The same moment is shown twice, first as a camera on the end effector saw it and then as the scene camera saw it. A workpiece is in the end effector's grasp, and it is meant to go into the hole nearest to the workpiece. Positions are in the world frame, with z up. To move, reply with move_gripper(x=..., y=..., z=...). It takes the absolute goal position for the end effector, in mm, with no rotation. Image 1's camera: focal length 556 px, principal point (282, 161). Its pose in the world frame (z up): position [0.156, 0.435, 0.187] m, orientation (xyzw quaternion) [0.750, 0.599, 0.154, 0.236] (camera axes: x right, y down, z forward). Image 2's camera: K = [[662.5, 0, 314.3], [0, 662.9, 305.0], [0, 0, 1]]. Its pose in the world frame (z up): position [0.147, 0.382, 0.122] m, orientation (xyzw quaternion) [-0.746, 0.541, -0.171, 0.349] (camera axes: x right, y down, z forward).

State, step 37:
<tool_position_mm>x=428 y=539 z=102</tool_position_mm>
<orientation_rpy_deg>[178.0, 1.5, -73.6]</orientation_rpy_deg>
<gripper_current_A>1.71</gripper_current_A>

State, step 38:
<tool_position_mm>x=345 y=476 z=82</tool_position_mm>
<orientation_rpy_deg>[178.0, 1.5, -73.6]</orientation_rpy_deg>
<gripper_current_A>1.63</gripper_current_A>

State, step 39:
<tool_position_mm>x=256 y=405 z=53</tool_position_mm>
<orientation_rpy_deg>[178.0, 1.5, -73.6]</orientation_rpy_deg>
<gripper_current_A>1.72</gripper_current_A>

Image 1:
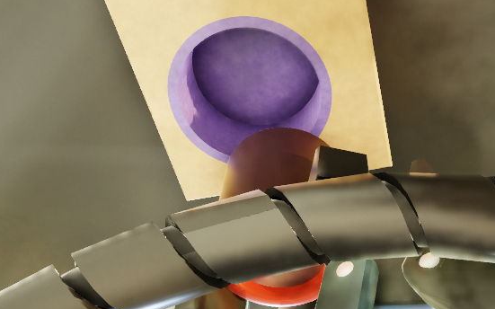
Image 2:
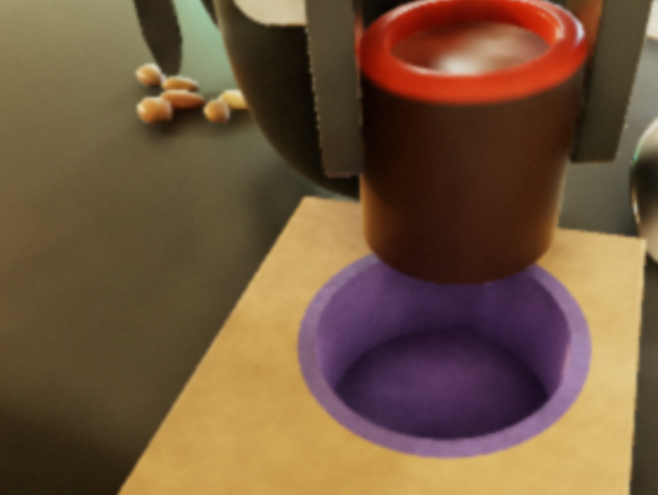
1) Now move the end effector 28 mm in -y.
move_gripper(x=256, y=377, z=53)
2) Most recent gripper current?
1.72 A
